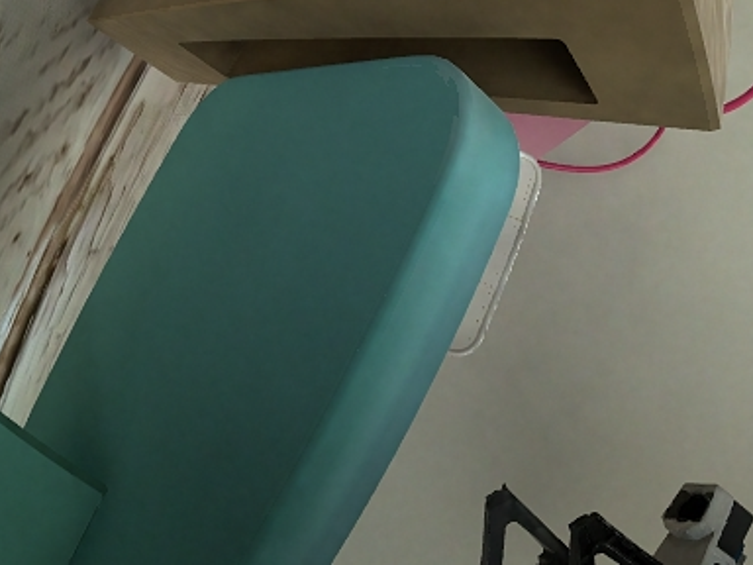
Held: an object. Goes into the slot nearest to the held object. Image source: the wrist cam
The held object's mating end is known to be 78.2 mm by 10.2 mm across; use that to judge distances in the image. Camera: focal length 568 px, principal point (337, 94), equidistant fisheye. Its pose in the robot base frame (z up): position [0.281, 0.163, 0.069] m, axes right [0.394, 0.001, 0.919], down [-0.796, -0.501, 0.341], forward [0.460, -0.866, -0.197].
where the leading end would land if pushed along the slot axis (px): (334, 63)
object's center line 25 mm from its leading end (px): (247, 228)
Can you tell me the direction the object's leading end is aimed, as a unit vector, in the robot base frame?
[0.99, 0.15, 0.06]
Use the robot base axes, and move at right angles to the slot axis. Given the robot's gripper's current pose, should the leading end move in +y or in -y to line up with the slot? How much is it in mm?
0.7 mm -y
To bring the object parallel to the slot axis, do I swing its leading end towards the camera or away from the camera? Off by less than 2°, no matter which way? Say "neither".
neither
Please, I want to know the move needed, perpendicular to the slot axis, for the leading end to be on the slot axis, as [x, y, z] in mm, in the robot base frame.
[0.1, -0.7, -0.5]
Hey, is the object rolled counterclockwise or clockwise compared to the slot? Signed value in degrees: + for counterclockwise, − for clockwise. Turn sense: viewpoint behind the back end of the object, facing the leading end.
11.0
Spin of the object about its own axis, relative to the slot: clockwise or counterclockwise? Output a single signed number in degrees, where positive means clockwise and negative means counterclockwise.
-11.0
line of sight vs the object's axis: 71.3°
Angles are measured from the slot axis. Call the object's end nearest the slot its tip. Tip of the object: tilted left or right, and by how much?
Right by 3.8°
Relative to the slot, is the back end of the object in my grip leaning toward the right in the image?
No
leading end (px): (324, 84)
